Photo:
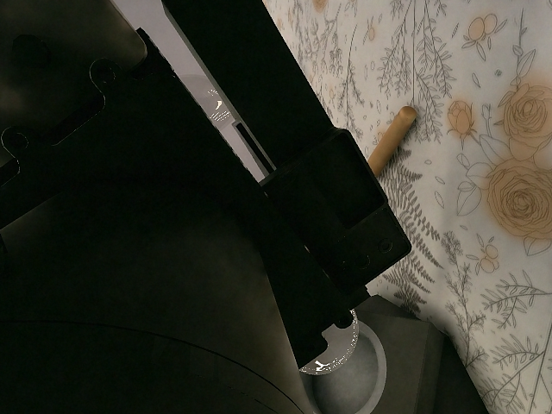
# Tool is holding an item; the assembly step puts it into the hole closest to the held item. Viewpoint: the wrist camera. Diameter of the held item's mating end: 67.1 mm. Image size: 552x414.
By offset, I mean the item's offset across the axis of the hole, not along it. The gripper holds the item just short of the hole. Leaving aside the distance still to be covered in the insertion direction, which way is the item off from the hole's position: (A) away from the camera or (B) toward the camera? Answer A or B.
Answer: A
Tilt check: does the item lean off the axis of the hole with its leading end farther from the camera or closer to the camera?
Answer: farther
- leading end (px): [316, 328]
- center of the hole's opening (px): [335, 367]
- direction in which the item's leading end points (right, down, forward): [0.43, 0.53, 0.73]
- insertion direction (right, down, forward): [0.60, 0.61, 0.52]
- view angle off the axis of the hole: 34.5°
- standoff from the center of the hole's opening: 18.3 mm
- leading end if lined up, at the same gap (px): [323, 359]
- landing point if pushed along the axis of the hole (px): [328, 337]
